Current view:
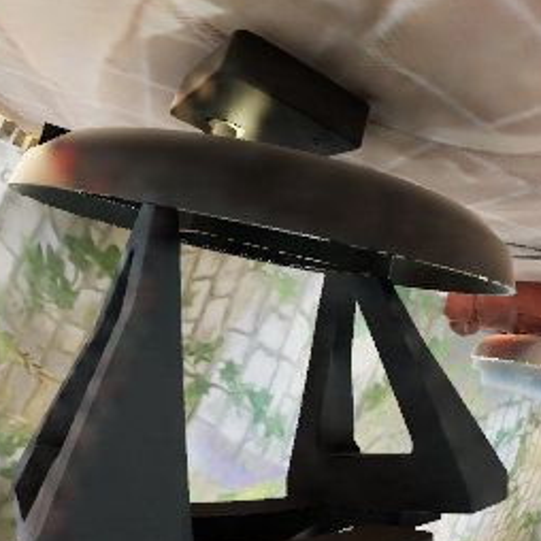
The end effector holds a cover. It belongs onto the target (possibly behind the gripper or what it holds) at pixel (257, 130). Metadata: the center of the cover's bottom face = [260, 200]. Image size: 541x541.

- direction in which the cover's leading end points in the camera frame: [0.21, -0.96, 0.17]
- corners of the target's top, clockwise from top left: [164, 114], [222, 67], [367, 150], [280, 171]
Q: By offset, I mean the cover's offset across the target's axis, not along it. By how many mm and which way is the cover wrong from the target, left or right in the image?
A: 6.8 mm right
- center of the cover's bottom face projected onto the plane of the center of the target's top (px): [283, 126]
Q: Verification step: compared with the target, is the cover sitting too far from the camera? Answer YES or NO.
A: NO
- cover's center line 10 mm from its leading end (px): [252, 237]
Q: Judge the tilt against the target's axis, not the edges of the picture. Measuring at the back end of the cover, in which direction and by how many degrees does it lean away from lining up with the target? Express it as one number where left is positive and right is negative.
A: -6°
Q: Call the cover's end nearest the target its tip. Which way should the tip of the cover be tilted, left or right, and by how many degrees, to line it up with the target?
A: Right, 6 degrees
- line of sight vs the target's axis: 68°
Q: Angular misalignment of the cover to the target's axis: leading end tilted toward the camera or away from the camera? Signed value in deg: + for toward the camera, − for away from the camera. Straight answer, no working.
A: 4
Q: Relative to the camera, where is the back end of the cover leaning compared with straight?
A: Away from the camera
